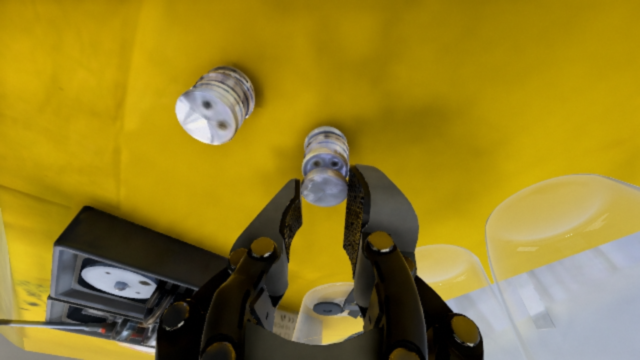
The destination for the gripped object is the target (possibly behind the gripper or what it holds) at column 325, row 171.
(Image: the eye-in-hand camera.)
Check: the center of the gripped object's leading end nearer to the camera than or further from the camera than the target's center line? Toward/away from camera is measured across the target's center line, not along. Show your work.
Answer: Leading end at [325, 183], target at [325, 171]
Gap along the axis ≈ 2.9 mm
Pushed straight on, it lands at [325, 179]
Its miss has a component of 8.0 px further from the camera
Scale that way ≈ 1.38 px/mm
Offset = 8.0 / 1.38 = 5.8 mm
Final answer: further
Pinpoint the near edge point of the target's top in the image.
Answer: [326, 151]
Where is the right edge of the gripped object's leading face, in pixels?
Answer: [346, 183]
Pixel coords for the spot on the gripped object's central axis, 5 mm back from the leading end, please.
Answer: [324, 189]
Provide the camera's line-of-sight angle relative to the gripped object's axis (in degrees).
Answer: 44 degrees
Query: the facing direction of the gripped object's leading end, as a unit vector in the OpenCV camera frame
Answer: [0.05, -0.69, 0.72]
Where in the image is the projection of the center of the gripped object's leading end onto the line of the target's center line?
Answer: [325, 175]
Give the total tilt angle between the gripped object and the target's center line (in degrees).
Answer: 2 degrees
